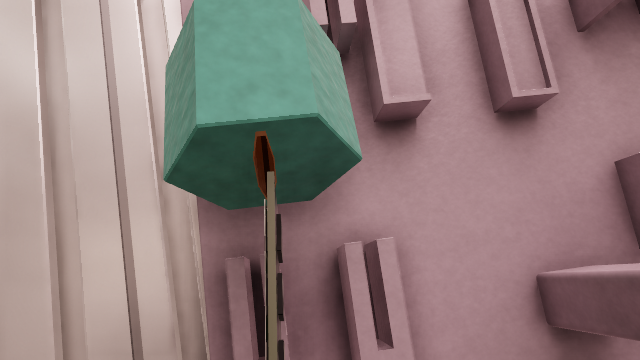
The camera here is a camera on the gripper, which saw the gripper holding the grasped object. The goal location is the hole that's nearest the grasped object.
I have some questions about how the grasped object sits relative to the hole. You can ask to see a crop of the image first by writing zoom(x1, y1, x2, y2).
zoom(130, 20, 470, 360)
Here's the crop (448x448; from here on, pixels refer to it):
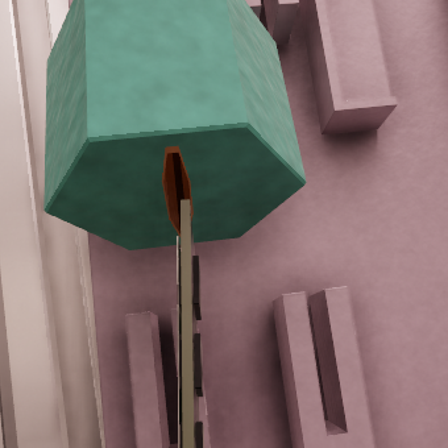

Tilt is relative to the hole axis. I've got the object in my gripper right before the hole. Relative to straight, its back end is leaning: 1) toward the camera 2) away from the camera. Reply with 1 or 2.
2

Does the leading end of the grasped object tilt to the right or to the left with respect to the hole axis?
right

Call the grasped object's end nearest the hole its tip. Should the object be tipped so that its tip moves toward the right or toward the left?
Its tip should move toward the left.

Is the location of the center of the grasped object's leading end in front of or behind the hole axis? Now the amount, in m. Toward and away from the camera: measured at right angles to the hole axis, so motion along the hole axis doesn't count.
0.0031 m behind

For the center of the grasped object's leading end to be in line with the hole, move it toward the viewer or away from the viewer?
toward

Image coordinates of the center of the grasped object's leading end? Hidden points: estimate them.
[189, 235]

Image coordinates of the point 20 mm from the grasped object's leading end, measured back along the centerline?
[191, 339]

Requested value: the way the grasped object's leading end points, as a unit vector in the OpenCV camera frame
[-0.06, -0.91, 0.42]

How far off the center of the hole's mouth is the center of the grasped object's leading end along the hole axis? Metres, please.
0.0066 m

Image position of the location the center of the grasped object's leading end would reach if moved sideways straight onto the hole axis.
[181, 229]

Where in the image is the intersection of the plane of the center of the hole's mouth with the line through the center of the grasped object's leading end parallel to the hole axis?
[186, 205]
